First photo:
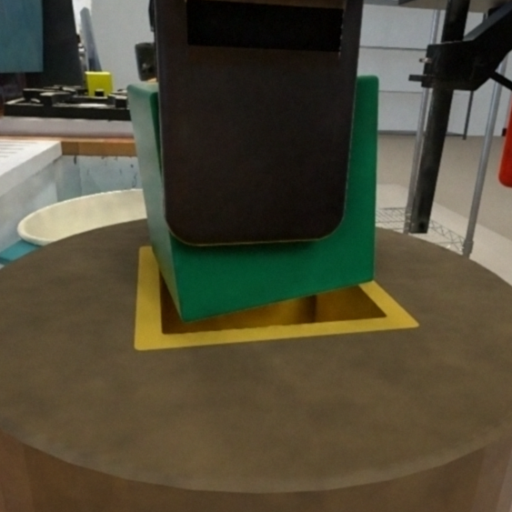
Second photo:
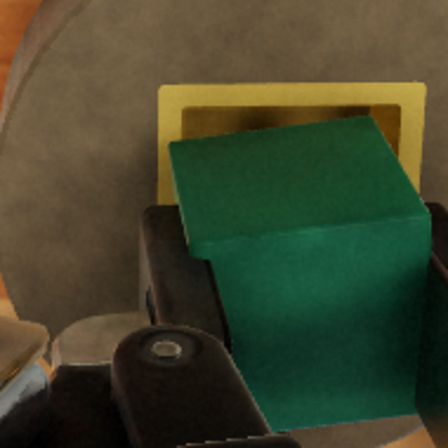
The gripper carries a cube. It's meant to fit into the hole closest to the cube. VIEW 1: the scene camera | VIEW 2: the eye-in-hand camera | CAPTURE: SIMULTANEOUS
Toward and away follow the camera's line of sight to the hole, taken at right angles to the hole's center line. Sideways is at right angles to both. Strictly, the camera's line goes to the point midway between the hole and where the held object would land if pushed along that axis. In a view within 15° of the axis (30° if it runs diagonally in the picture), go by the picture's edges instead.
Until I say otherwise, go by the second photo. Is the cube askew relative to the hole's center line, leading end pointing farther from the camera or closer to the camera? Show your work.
If it were straight, the cube would be seen about 25° from end-on
It's seen about 30° from end-on
Its rear end leans 30 - 25 = 5° farther from the camera, so its leading end points closer to the camera
Answer: closer

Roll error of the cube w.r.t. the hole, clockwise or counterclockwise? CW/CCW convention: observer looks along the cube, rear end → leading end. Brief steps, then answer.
Across its leading end, its midline runs from [177, 229] to [377, 203]
Matched to the hole, that would run from [177, 218] to [377, 215]
So it's rolled about 7° counterclockwise
Answer: counterclockwise

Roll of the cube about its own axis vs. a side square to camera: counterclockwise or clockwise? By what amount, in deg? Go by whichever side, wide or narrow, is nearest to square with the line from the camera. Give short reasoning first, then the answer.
Across its leading end, its midline runs from [177, 229] to [377, 203]
Square to the camera, that would run from [182, 248] to [373, 184]
So it's rolled about 13° clockwise
Answer: clockwise, 13°
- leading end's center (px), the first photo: [253, 266]
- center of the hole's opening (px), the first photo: [258, 280]
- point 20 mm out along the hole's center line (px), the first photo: [261, 157]
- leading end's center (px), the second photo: [277, 216]
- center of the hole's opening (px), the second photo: [287, 208]
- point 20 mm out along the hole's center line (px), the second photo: [315, 268]
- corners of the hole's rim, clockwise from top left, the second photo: [181, 106], [401, 104], [389, 305], [178, 308]
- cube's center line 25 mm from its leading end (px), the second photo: [311, 312]
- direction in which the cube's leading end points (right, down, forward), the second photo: [-0.02, -0.35, 0.94]
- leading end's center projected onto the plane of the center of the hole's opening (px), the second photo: [275, 212]
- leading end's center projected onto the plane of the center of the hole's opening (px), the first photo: [252, 276]

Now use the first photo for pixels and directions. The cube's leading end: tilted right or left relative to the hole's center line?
right

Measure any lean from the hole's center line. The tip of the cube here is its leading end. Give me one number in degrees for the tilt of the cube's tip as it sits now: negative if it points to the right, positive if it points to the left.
-5°
